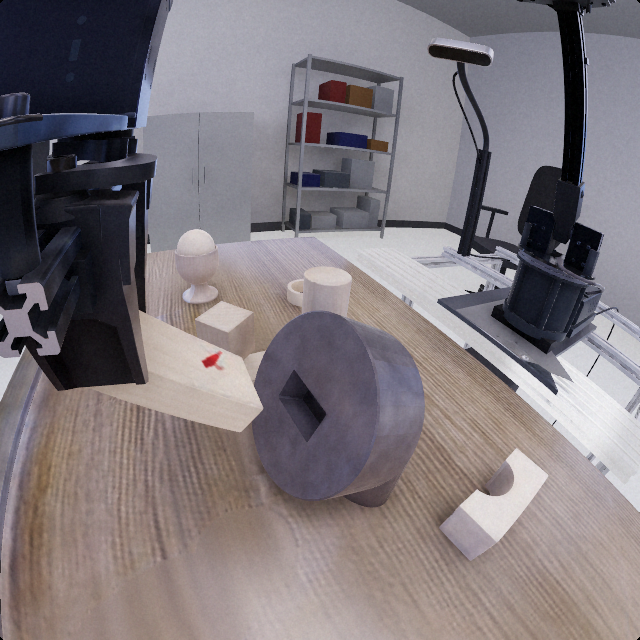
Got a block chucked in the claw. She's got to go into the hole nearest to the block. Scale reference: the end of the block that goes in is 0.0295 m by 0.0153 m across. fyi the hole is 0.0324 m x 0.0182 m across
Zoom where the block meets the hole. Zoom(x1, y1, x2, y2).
zoom(70, 240, 410, 580)
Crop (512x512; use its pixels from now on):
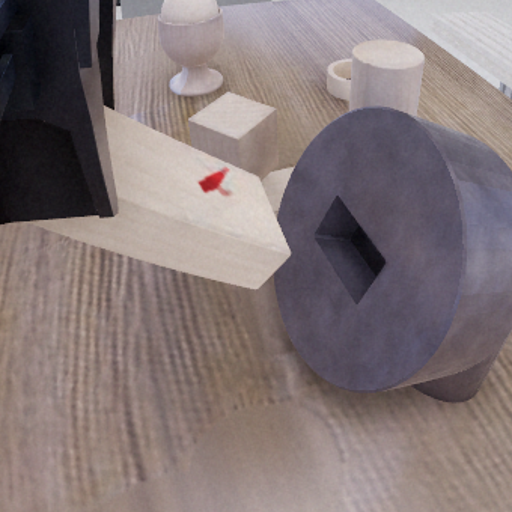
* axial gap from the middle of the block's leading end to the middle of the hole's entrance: 33 mm
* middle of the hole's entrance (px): (346, 247)
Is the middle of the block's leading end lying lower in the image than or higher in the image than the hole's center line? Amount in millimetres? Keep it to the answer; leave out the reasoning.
2 mm higher
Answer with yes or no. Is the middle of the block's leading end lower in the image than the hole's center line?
no
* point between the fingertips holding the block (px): (65, 156)
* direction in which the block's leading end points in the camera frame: [0.60, 0.39, 0.69]
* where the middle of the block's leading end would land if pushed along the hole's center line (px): (351, 240)
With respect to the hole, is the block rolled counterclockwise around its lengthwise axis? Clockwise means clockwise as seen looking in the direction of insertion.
no
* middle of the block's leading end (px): (258, 231)
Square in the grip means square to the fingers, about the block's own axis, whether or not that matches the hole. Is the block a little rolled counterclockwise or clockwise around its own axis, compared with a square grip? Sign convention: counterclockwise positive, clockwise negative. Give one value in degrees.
1
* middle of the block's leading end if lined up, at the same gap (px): (253, 239)
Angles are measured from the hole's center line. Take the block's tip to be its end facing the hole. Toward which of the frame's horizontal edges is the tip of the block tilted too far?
Toward the bottom edge
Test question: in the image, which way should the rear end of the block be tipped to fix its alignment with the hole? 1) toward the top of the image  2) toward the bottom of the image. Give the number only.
2
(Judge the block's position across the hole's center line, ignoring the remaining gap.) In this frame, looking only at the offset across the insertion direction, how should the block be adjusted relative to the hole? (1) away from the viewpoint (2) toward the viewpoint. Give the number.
1
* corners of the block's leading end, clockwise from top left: (260, 176), (293, 254), (257, 291), (230, 211)
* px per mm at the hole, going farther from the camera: 2.0
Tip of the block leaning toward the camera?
No
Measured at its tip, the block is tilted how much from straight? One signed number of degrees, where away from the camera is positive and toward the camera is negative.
+9°
